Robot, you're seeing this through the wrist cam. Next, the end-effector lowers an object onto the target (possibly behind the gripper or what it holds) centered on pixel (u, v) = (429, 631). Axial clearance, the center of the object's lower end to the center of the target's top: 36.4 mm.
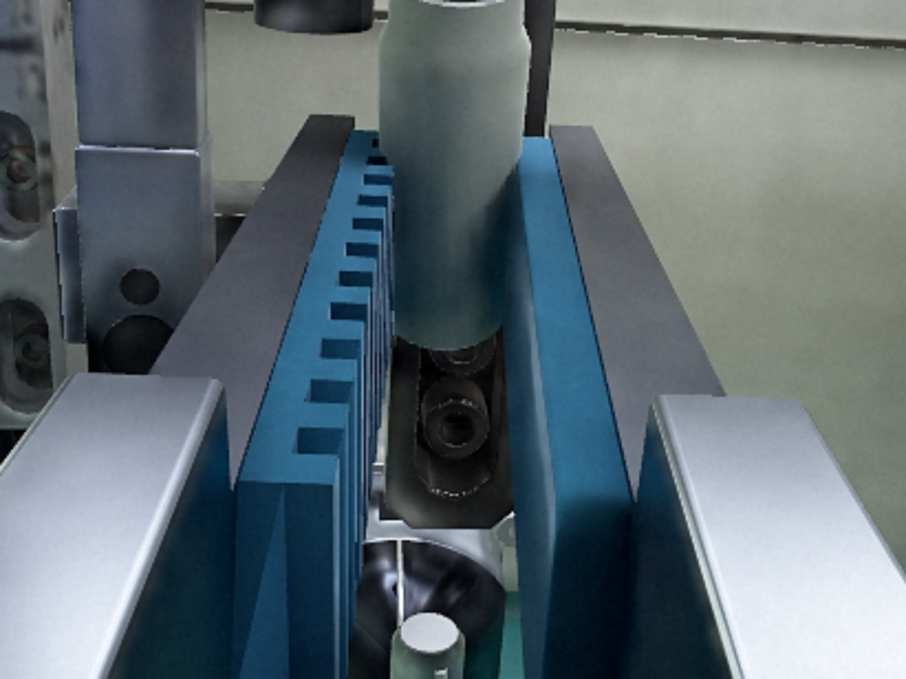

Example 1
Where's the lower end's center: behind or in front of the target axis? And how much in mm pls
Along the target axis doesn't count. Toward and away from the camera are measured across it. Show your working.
Lower end at (443, 309), target at (429, 631)
Gap along the axis ≈ 36.4 mm
Pushed straight on, it lands at (422, 651)
Its miss has a component of 19.8 px toward the viewer
Scale that way ≈ 6.86 px/mm
Offset = 19.8 / 6.86 = 2.9 mm
Final answer: 2.9 mm in front
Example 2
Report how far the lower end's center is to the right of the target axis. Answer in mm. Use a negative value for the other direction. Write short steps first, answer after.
Lower end at (443, 309), target at (429, 631)
Gap along the axis ≈ 36.4 mm
Pushed straight on, it lands at (422, 651)
Its miss has a component of 5.4 px to the left
Scale that way ≈ 10.07 px/mm
Offset = 5.4 / 10.07 = 0.5 mm
Final answer: -0.5
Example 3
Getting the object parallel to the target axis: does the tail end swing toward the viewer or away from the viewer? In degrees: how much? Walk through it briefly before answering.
If it were straight, the object would be seen about 67° from end-on
It's seen about 48° from end-on
Its tail end leans 67 - 48 = 19° toward the viewer, so its lower end points away from the viewer
Final answer: 19° away
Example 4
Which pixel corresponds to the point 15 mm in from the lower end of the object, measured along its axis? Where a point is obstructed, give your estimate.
(449, 165)
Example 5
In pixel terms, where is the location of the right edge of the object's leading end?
(506, 312)
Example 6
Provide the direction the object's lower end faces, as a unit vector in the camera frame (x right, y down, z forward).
[-0.05, 0.78, 0.62]
